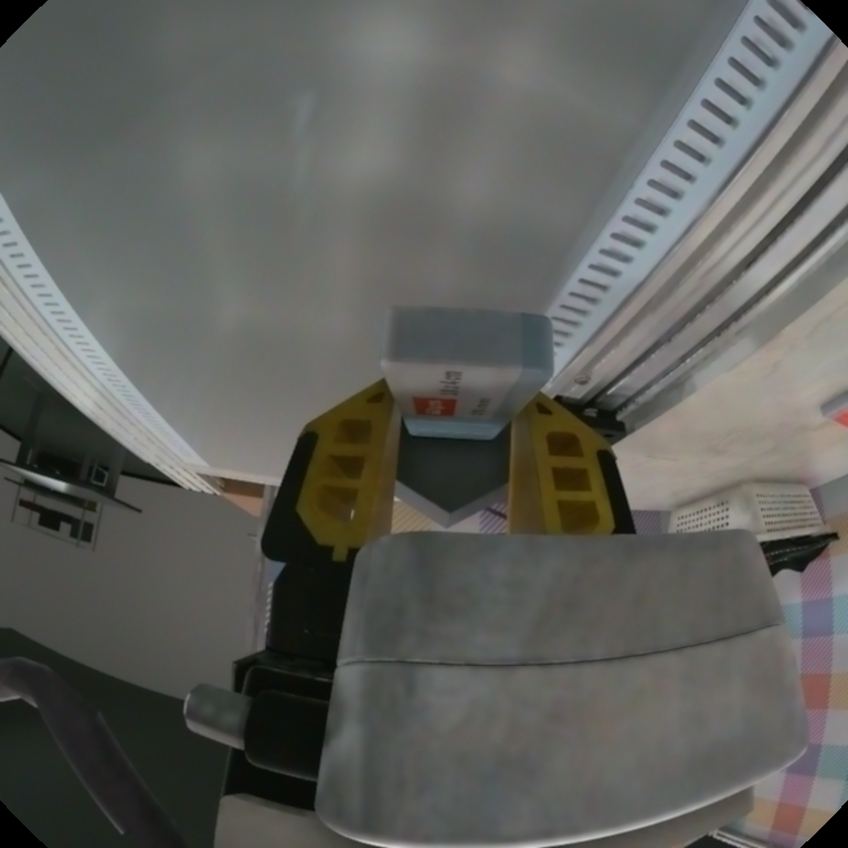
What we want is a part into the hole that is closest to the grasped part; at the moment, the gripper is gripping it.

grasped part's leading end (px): [452, 422]
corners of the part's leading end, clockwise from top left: [413, 405], [492, 410], [491, 440], [411, 435]
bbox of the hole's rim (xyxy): [409, 408, 495, 441]
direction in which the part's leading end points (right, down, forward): [0.03, 0.18, 0.98]
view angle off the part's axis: 11°
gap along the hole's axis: 1 mm
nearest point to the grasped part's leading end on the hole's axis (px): [452, 423]
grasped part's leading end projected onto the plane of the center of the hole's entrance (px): [452, 424]
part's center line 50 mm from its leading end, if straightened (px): [458, 362]
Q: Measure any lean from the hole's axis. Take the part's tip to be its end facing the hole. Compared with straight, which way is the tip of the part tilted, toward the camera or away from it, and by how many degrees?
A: Away from the camera, 14°
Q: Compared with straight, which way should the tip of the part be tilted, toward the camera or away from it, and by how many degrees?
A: Toward the camera, 14°
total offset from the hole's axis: 0 mm
